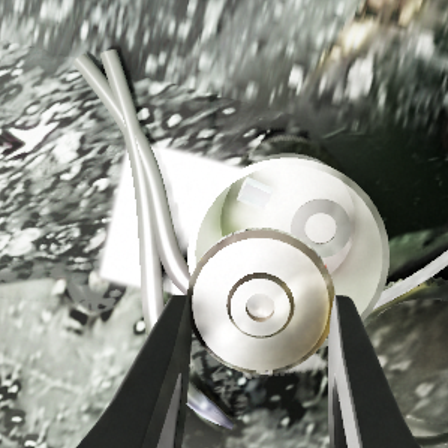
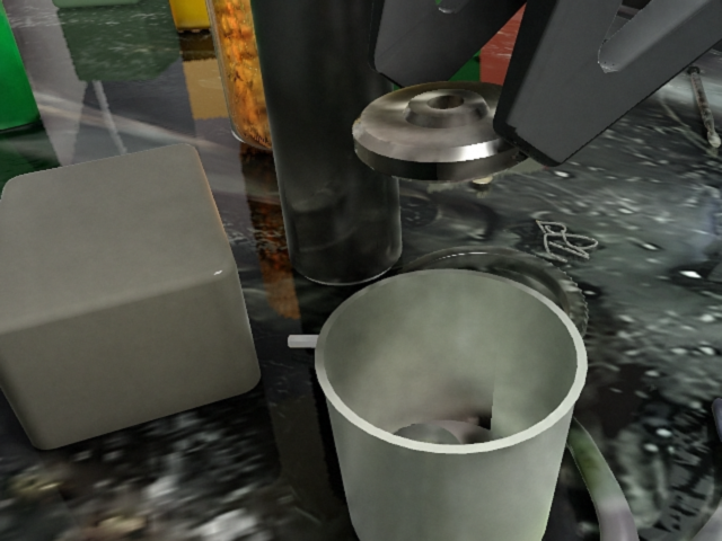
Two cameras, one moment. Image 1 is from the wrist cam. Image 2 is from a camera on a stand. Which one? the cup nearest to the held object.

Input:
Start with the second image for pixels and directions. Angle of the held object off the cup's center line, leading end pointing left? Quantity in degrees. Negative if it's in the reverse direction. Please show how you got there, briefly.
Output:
Leading end at [446, 142]
10 mm back along its center line: [444, 83]
If it were straight, that would be at [446, 83]
The difference has a component of 2.0 px left
At about 6.35 px/mm, that's 2.0 / 6.35 = 0.3 mm
Its tail end leans asin(0.3 / 10) = 2° that way, so its leading end points right
=> -2
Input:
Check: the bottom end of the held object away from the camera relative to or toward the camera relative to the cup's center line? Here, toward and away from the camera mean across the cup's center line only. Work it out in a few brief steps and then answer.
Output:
The second image: leading end at [446, 142], cup at [447, 345]
The first image: leading end at [261, 297], cup at [287, 258]
Let g be the gap along the axis, d the offset away from the second image's camera, and s the offset to the right in the second image
s ≈ -0.3 mm
In the second image it looks 33.9 mm out along the axis: 0.74 g + 0.67 d = 33.9
In the first image it looks -5.7 mm across the axis (right is positive): 0.78 d - 0.62 s = -5.7
Solving: g = 52.6 mm, d = -7.5 mm
=> Toward
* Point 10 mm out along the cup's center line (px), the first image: [287, 267]
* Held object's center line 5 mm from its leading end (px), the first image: [260, 304]
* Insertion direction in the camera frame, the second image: [0.07, 0.82, 0.57]
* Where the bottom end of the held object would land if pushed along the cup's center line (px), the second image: [445, 369]
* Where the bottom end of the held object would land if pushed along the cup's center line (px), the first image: [268, 242]
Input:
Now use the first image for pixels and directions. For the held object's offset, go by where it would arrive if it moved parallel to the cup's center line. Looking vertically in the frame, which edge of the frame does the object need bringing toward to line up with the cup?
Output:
The bottom edge
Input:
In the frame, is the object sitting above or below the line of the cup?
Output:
Above
